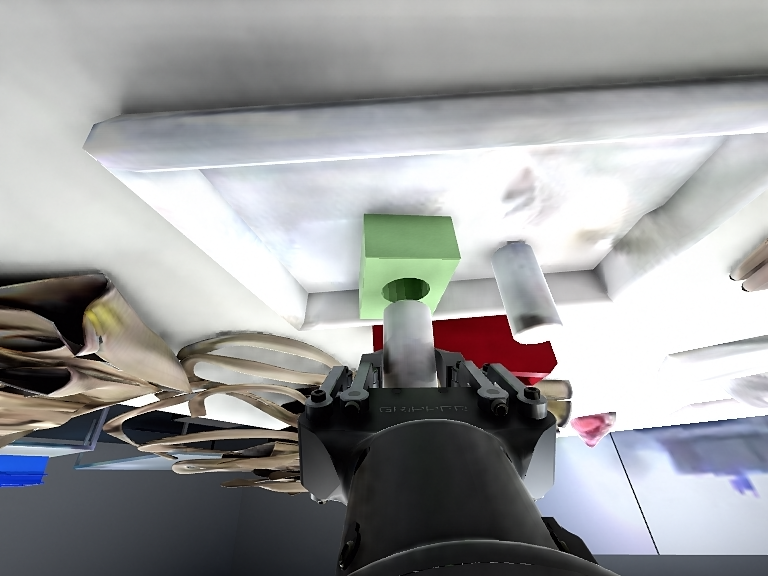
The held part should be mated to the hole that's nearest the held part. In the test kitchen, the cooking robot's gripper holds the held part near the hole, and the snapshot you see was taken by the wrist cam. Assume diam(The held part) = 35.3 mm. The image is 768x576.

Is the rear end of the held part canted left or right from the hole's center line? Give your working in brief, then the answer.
Leading end at x=406, y=309
50 mm back along its center line: x=409, y=375
If it were straight, that would be at x=414, y=375
The difference has a component of 4.2 px left
At about 1.48 px/mm, that's 4.2 / 1.48 = 2.8 mm
Its rear end leans asin(2.8 / 50) = 3° that way, so its leading end points right
=> left
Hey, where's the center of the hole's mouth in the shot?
x=405, y=291
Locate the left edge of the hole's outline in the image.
x=381, y=294
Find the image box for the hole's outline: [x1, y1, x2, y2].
[381, 277, 430, 303]
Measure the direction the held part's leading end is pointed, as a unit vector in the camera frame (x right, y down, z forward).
[-0.01, -0.85, 0.53]
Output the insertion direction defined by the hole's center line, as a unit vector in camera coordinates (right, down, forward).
[-0.06, -0.85, 0.53]
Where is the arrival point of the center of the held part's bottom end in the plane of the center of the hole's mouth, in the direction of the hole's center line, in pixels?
x=404, y=292
